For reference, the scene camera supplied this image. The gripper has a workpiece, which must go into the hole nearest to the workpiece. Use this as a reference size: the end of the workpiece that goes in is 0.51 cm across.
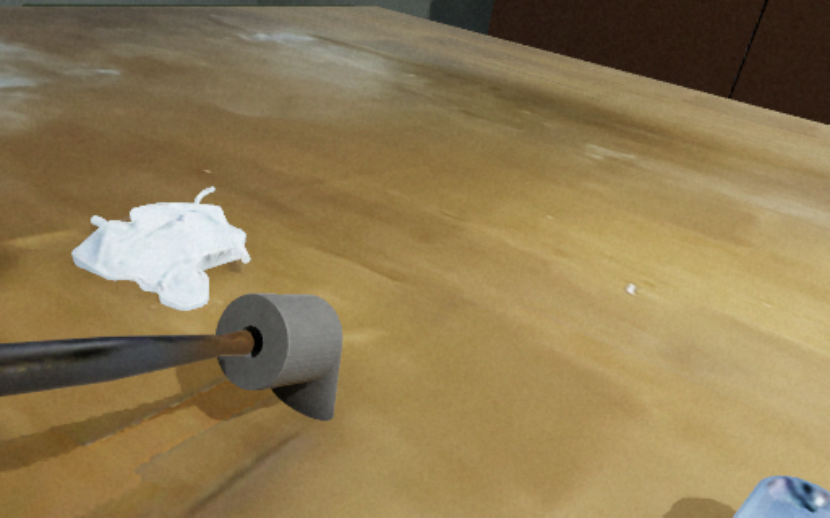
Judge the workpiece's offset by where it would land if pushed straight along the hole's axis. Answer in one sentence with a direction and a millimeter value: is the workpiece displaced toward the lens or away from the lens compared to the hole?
It is displaced 4.8 mm toward the lens.
